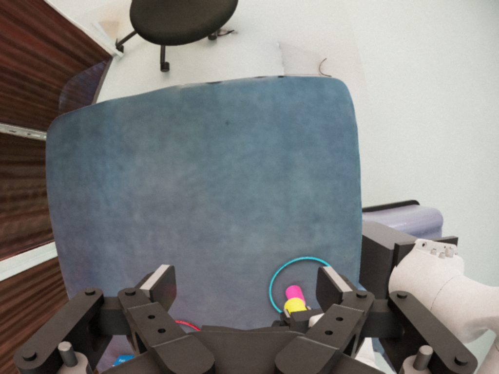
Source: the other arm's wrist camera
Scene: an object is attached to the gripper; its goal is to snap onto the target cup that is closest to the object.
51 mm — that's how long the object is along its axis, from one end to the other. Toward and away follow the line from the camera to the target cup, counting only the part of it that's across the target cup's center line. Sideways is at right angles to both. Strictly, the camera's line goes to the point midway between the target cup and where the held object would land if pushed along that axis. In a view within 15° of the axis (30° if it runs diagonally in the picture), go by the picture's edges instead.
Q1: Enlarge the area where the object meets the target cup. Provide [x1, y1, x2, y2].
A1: [240, 250, 340, 350]
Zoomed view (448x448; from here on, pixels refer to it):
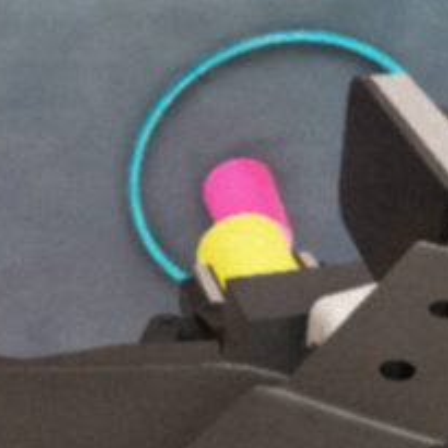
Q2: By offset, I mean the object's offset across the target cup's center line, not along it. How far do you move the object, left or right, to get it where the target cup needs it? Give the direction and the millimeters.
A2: 8.4 mm right
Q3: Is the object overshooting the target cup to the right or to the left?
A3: left
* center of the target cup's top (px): (260,246)
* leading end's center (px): (240,251)
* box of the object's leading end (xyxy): [197, 213, 284, 287]
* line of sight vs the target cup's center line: 33°
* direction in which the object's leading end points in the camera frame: [-0.07, -0.06, 1.00]
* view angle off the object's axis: 34°
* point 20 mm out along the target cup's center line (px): (269,270)
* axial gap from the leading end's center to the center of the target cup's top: 2.6 mm
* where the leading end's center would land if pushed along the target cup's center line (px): (239,248)
